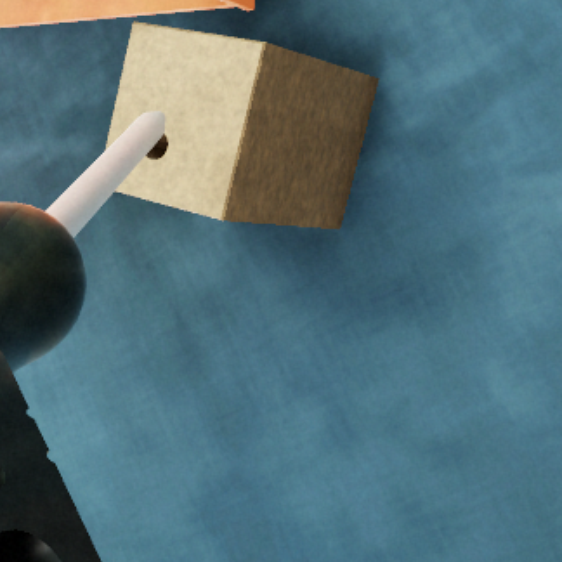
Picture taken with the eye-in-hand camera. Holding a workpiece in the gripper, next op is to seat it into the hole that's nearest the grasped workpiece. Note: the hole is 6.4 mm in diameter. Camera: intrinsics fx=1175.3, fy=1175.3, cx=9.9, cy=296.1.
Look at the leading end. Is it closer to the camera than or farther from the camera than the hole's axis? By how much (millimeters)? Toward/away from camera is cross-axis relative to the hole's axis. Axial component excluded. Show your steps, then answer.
Leading end at (159, 117), hole at (155, 144)
Gap along the axis ≈ 13.3 mm
Pushed straight in, it lands at (194, 124)
Its miss has a component of 35.1 px closer to the camera
Scale that way ≈ 4.08 px/mm
Offset = 35.1 / 4.08 = 8.6 mm
So: 8.6 mm closer
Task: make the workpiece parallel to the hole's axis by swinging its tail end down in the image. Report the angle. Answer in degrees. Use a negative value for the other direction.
-17
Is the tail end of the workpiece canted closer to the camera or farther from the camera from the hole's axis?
closer
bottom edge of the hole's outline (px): (152, 160)
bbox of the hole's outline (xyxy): [142, 129, 168, 160]
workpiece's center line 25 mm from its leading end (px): (126, 152)
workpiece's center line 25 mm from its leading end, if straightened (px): (82, 102)
